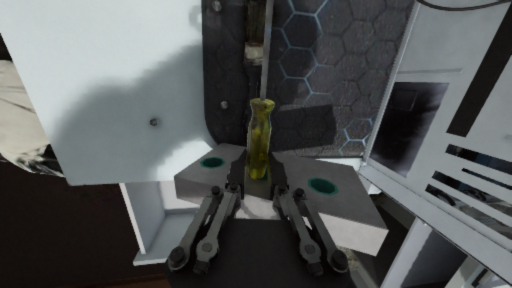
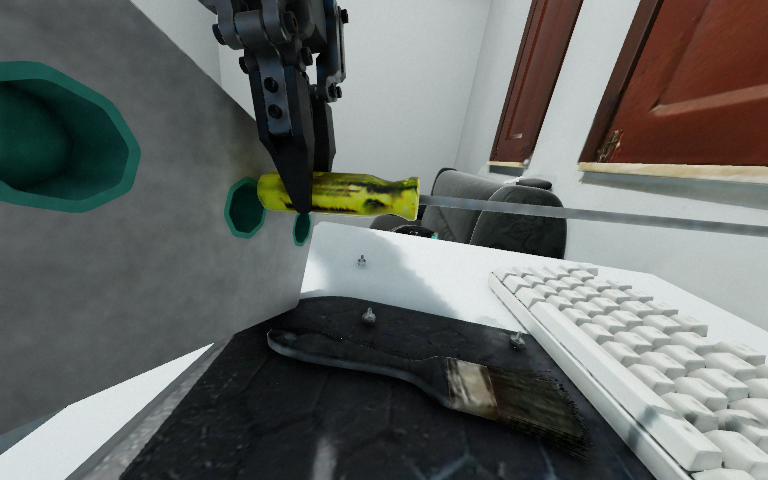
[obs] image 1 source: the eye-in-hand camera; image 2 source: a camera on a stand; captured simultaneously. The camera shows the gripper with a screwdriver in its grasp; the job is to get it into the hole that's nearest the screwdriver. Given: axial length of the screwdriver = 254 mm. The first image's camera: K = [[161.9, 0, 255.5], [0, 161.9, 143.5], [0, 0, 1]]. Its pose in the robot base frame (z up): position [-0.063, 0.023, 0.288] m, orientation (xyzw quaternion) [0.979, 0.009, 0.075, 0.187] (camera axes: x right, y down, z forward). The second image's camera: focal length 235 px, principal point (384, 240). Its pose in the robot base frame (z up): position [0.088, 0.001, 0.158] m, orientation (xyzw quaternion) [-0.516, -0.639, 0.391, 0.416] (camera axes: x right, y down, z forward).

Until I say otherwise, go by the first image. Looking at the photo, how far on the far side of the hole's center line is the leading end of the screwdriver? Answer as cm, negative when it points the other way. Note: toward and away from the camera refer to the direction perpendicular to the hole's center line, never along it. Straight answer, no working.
-1.06

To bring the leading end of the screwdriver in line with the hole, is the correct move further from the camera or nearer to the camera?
Further

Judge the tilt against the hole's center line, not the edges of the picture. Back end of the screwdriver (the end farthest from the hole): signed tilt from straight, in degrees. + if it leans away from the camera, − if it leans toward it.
-4°
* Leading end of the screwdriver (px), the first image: (255, 175)
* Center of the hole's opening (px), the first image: (263, 173)
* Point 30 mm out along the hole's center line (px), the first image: (265, 150)
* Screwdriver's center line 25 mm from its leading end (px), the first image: (256, 156)
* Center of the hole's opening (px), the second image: (248, 208)
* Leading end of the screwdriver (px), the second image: (265, 190)
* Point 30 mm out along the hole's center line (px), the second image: (302, 217)
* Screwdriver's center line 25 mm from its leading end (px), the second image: (307, 193)
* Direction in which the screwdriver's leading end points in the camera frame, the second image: [-0.99, -0.09, 0.11]
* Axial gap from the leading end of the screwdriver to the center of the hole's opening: 0.27 cm
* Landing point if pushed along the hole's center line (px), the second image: (260, 189)
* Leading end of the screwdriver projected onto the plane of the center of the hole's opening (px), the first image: (255, 177)

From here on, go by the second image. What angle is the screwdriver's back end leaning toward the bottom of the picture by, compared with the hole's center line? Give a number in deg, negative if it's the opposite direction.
-4

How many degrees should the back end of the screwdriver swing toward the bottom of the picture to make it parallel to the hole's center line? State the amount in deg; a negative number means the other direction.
4

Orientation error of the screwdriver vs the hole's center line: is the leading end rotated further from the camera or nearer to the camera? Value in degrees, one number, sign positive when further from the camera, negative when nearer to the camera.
1

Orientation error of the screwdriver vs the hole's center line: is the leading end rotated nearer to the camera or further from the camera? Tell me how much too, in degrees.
1 degree further
